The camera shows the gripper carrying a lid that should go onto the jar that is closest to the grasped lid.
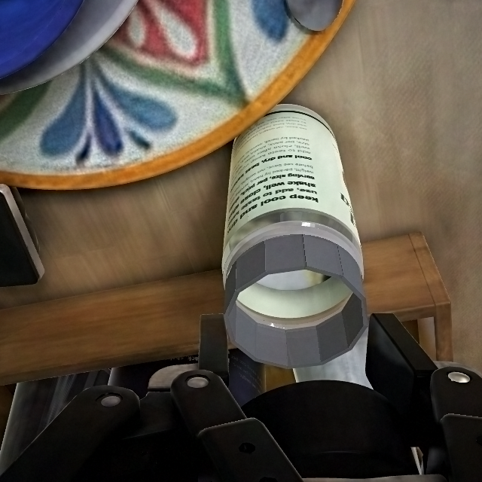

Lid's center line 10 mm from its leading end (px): [316, 475]
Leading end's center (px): [310, 440]

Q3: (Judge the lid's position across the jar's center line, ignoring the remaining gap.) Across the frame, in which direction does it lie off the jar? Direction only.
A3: right

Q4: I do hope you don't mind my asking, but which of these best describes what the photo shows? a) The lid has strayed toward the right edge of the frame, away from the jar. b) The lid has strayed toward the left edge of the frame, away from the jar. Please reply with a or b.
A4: a

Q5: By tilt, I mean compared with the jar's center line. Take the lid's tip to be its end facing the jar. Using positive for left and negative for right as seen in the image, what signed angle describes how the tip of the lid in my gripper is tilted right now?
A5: 4°

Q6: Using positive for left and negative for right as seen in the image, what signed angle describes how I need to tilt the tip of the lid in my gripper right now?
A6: -4°
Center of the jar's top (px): [296, 321]

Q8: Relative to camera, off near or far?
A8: Far

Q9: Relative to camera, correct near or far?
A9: Near
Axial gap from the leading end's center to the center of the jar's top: 32 mm
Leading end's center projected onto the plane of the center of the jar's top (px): [301, 349]

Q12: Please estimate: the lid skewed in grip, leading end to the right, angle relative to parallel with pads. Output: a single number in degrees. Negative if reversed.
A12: 0
